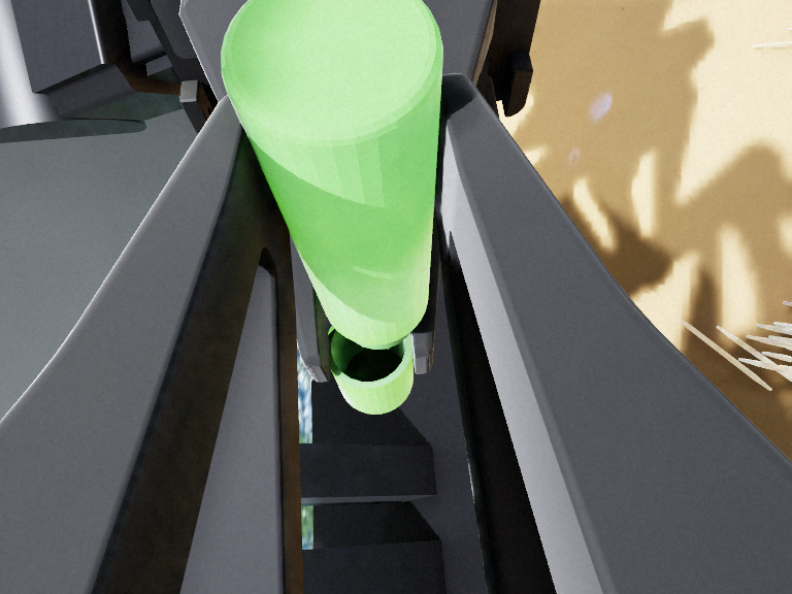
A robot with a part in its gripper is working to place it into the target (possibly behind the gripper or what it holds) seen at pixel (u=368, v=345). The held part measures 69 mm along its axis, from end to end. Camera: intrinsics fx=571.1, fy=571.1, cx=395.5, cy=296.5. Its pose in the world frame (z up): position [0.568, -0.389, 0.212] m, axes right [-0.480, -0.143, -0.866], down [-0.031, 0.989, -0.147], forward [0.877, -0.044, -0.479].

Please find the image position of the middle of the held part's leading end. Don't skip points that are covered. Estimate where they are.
(378, 313)

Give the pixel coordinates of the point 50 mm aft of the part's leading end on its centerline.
(352, 167)

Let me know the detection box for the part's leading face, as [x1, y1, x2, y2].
[341, 278, 416, 349]

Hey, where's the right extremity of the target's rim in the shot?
(405, 338)

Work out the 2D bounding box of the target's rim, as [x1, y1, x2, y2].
[331, 311, 405, 381]

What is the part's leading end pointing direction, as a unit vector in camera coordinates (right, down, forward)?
[0.03, 0.36, 0.93]

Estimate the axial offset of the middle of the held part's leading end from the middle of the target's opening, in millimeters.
13 mm

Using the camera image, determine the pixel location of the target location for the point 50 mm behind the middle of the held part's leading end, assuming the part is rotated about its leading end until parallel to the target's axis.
(351, 143)

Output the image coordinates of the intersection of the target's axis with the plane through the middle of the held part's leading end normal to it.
(362, 321)

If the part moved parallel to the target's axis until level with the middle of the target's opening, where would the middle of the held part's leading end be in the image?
(382, 337)

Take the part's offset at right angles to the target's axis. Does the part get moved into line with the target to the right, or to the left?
left

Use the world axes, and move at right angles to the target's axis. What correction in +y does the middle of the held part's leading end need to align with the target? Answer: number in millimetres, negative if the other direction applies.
2

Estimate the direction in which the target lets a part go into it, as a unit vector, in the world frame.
[0.77, 0.37, -0.53]

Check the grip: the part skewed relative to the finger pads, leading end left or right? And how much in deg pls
left, 0.1 degrees

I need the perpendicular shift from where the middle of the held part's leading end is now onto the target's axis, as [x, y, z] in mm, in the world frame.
[0.8, 2.1, 2.7]

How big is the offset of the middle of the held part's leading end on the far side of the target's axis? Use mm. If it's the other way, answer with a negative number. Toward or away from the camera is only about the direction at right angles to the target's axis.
1

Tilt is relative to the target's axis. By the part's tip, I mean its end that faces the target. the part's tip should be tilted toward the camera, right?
yes

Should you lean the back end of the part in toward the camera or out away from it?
away

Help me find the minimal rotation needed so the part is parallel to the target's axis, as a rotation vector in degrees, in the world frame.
[2, 1, 3]
